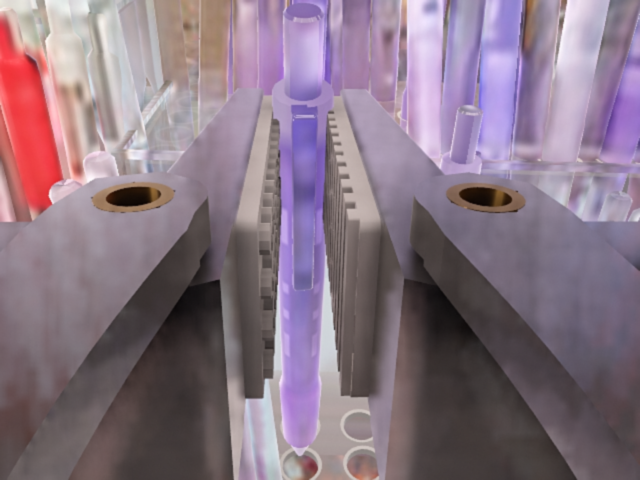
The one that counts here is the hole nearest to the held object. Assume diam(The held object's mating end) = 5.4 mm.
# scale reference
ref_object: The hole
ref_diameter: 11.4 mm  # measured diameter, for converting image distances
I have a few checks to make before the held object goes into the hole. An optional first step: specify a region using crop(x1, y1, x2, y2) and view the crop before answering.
crop(240, 340, 380, 480)
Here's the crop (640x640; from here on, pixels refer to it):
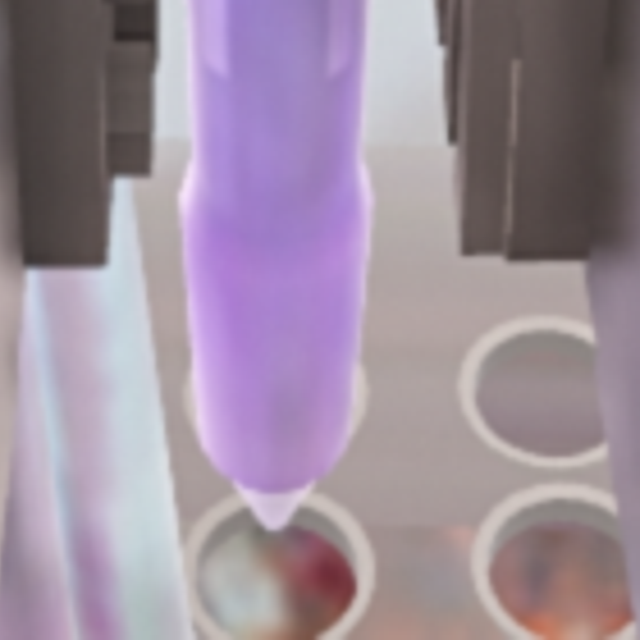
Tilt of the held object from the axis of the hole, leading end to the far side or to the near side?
far side
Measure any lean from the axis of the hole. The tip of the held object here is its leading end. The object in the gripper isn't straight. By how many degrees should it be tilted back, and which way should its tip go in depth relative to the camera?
11.2°, tip toward the camera
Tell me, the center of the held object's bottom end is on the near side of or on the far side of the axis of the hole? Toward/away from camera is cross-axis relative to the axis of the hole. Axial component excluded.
far side
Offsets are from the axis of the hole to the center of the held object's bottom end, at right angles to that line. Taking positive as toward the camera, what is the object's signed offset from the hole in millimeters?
-3.1 mm
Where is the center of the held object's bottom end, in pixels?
[273, 522]
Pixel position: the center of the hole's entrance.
[276, 570]
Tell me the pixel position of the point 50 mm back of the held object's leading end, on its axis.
[277, 143]
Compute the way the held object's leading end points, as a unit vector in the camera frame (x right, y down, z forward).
[-0.03, 0.70, 0.71]
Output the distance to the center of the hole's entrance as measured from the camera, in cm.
19.8 cm
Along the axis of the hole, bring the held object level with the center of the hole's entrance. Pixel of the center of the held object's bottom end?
[273, 531]
